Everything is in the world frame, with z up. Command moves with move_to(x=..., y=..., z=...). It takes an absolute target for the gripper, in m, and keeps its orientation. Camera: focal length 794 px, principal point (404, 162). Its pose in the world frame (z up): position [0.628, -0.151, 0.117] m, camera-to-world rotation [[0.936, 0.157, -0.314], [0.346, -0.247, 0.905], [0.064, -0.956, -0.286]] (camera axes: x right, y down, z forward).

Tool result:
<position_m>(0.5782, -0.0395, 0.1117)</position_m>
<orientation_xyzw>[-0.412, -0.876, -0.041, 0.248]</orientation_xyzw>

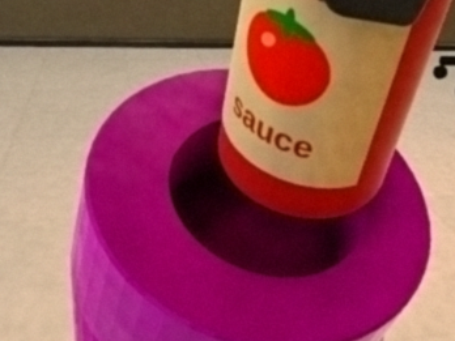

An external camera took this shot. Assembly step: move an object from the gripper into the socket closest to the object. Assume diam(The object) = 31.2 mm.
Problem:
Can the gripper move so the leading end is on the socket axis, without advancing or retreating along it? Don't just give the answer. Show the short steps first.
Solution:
Now at (0.5782, -0.0395, 0.1117)
Move by (-0.0010, -0.0079, -0.0025)
x: 0.5782 - 0.0010 = 0.5772
y: -0.0395 - 0.0079 = -0.0474
z: 0.1117 - 0.0025 = 0.1092
=> move_to(x=0.5772, y=-0.0474, z=0.1092)

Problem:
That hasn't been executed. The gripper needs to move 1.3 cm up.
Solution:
move_to(x=0.5782, y=-0.0395, z=0.1247)
